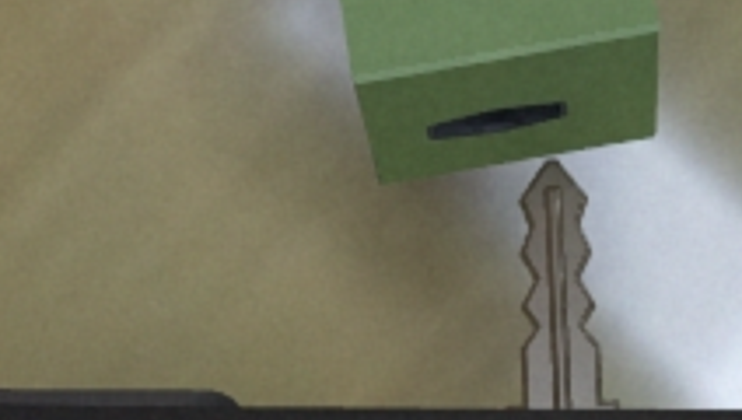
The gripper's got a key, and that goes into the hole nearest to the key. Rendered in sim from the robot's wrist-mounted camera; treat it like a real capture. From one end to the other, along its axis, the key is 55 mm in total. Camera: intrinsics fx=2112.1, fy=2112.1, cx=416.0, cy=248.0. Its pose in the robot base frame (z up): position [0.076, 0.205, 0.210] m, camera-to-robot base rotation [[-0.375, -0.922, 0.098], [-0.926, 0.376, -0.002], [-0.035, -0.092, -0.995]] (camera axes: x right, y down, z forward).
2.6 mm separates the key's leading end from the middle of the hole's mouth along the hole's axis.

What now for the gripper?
Tilt the key's back end 7.8° right and 7.2° toward the camera, pivoting on its leading end. Move the key 3.3 mm left and 2.8 mm toward the camera. Then push it straight in.

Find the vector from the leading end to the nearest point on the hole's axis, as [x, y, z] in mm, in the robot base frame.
[1.6, 3.2, 2.5]

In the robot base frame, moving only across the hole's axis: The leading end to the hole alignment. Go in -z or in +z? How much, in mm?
2.5 mm +z

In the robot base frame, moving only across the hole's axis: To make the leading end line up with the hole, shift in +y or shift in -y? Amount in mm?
3.2 mm +y

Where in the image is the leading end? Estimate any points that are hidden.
[551, 161]

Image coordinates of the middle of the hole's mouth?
[497, 121]

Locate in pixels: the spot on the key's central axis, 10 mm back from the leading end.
[557, 294]

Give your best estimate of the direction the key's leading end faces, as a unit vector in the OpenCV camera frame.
[-0.03, -0.96, 0.28]

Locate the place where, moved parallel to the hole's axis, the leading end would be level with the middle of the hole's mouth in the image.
[545, 129]

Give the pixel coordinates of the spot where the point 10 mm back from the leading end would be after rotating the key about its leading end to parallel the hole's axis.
[575, 286]
